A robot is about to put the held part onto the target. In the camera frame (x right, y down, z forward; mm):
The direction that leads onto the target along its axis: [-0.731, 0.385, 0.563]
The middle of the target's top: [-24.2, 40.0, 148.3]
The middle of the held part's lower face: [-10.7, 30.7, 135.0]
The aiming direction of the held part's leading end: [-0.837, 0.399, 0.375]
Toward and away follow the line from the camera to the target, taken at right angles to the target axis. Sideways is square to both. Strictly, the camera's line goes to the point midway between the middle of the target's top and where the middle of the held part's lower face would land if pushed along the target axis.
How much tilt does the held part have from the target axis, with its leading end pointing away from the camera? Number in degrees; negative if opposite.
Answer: -12
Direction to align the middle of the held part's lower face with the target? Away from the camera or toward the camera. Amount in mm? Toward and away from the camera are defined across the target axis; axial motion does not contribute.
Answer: away, 2.3 mm
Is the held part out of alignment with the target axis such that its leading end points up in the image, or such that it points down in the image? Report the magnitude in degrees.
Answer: down, 1°
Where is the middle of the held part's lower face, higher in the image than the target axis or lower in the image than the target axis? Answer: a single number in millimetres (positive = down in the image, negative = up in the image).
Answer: -1.5
